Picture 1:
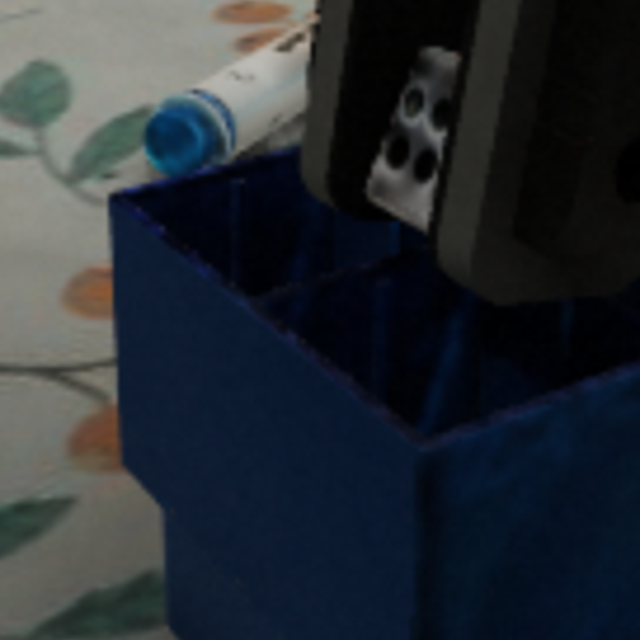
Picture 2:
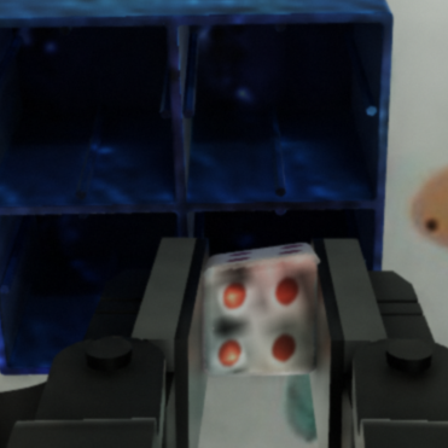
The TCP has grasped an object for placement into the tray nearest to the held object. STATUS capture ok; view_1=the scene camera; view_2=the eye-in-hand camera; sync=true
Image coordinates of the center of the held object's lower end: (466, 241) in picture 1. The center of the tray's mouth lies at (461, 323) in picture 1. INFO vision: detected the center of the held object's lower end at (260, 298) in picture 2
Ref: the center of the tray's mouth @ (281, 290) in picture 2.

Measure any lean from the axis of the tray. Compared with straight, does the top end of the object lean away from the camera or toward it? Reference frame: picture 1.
away

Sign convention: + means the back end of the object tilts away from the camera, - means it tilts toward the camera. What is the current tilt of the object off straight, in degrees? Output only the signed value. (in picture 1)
+18

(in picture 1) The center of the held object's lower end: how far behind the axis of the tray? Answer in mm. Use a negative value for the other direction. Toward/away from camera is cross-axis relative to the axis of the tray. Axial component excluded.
5

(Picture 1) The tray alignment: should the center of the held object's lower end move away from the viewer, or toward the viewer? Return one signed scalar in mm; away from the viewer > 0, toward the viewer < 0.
-5

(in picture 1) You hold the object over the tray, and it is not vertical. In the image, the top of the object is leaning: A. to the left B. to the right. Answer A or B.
B

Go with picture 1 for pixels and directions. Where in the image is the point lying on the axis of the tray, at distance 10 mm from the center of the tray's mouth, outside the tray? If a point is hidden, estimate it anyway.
(464, 228)

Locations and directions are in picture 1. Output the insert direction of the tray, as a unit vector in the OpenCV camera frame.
[-0.02, 0.93, 0.36]

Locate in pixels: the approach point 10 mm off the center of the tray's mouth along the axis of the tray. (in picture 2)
(284, 328)

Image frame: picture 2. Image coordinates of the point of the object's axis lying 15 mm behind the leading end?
(260, 314)

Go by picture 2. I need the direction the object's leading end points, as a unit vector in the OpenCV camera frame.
[-0.02, 0.04, 1.00]

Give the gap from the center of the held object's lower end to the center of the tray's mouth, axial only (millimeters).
6 mm

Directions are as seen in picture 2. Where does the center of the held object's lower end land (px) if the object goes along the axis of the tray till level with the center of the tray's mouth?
(259, 274)

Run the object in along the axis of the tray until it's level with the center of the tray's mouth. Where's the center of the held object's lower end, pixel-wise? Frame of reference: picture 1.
(464, 300)

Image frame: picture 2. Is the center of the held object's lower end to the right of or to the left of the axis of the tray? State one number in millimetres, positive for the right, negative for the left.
-3
